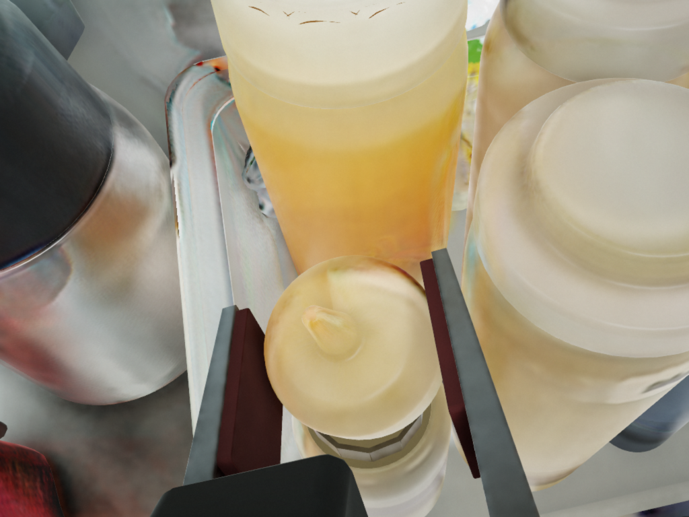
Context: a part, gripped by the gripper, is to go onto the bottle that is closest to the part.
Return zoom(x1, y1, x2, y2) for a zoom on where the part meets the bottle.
zoom(220, 160, 540, 480)
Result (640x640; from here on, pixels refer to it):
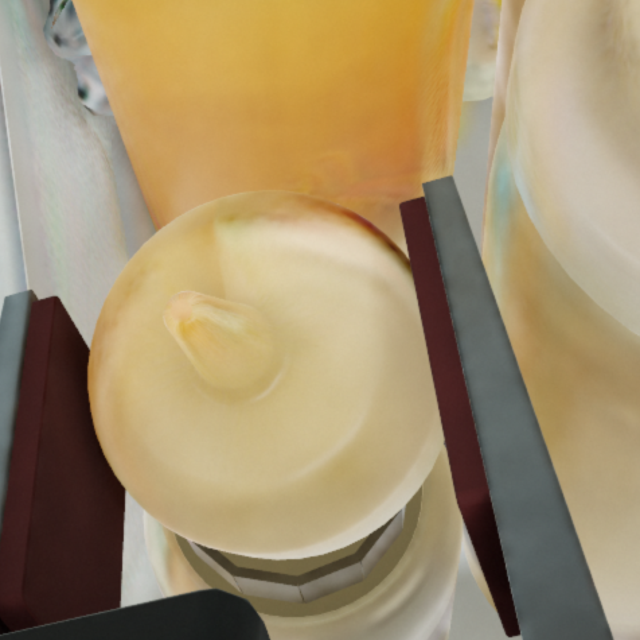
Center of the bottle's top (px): (285, 459)
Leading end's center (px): (284, 382)
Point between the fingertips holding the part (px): (254, 315)
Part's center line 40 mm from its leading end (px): (184, 313)
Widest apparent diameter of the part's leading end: 345 px
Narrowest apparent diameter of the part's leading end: 328 px
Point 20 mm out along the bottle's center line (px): (271, 416)
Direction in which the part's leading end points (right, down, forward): [0.26, 0.30, 0.92]
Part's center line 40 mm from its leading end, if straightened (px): (246, 243)
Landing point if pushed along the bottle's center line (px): (306, 462)

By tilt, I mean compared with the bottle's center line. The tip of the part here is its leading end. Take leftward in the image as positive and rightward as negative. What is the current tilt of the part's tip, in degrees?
-11°

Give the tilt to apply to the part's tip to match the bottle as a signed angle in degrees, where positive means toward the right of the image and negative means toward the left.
-11°

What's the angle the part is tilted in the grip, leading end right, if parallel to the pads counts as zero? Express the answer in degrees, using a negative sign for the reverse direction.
1

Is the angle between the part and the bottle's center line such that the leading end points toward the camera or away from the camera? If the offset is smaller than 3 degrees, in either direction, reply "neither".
Away

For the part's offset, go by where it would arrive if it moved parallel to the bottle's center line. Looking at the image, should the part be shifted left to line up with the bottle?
Yes

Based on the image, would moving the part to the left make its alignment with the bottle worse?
No

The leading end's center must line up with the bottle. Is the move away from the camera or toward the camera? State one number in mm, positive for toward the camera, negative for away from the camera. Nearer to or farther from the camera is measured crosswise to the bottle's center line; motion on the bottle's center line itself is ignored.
-1.4
